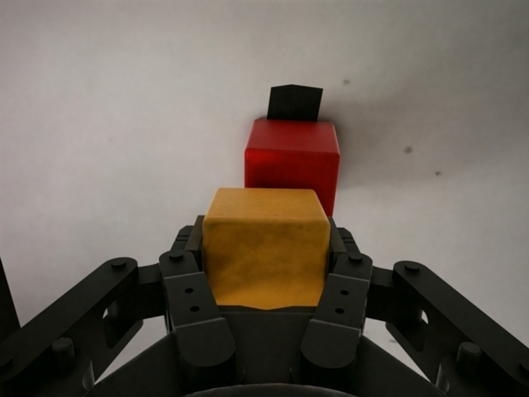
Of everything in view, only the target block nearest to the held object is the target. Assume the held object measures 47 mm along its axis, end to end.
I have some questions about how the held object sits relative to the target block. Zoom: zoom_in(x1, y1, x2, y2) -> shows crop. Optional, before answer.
zoom_in(120, 40, 420, 340)
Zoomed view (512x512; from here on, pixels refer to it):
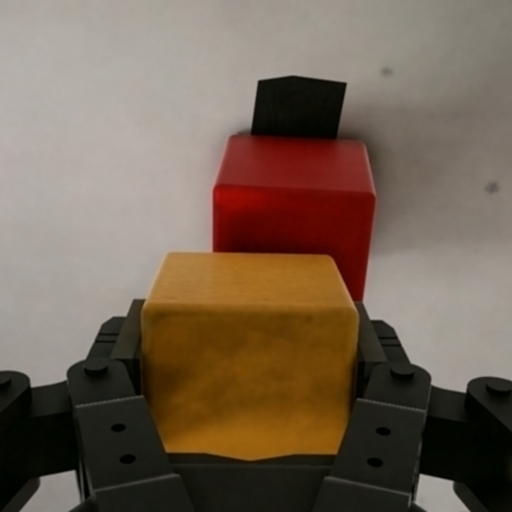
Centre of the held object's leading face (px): (247, 330)
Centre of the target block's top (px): (289, 264)
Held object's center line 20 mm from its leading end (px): (247, 359)
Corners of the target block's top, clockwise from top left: (212, 187), (376, 196), (358, 334), (212, 325)
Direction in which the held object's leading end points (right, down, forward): [0.00, -0.28, 0.96]
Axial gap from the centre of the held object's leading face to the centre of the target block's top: 17 mm
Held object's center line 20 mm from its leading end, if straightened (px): (241, 374)
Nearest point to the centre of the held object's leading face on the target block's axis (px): (287, 294)
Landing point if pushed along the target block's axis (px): (251, 299)
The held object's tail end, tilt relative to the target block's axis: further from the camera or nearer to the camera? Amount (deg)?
14 degrees nearer
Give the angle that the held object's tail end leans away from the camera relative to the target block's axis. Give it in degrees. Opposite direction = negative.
-14
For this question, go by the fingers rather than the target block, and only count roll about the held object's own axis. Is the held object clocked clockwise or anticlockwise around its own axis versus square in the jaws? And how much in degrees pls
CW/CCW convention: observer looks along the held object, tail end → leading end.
0 degrees
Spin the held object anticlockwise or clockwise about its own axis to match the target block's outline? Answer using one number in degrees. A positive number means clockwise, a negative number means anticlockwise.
1
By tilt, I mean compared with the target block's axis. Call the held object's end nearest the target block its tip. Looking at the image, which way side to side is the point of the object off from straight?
Left
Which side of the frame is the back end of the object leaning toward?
Right
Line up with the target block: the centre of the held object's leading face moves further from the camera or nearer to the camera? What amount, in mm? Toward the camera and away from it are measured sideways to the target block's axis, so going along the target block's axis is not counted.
13 mm nearer
